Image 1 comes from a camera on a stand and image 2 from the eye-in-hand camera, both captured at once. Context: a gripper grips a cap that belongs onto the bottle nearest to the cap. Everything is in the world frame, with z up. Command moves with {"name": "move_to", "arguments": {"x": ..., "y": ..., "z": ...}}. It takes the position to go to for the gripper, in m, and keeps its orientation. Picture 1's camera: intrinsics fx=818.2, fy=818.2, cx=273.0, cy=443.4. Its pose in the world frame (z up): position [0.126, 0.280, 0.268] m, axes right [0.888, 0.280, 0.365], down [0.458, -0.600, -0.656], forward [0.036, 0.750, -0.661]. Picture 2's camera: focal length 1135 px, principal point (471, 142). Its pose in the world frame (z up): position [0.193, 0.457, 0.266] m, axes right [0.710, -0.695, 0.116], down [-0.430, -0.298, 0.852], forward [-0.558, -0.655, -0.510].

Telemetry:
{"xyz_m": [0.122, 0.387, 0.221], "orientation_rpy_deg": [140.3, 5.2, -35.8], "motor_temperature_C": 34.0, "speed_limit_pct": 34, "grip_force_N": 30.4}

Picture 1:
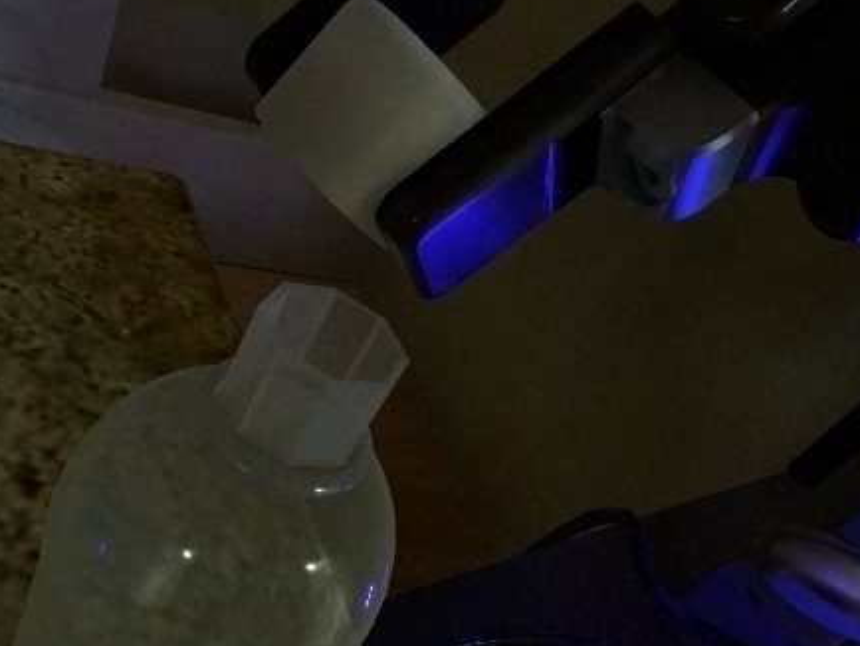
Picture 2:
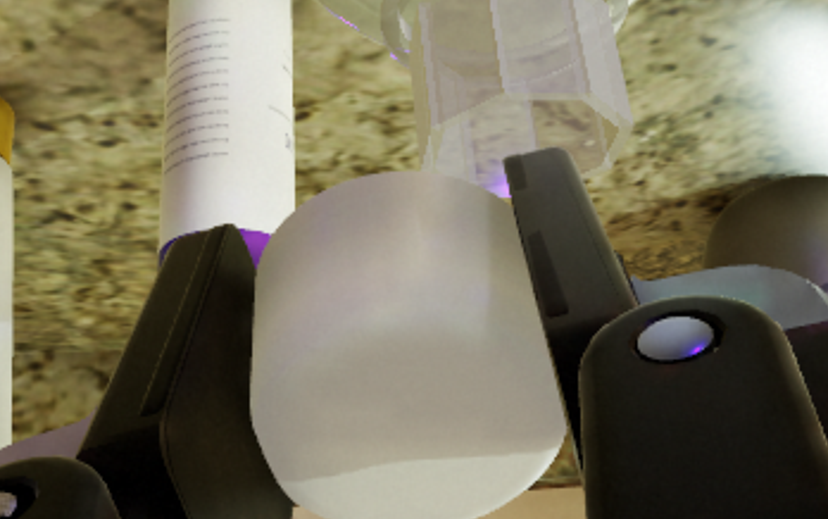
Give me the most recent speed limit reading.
34%
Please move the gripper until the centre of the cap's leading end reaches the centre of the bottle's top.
{"name": "move_to", "arguments": {"x": 0.132, "y": 0.377, "z": 0.207}}
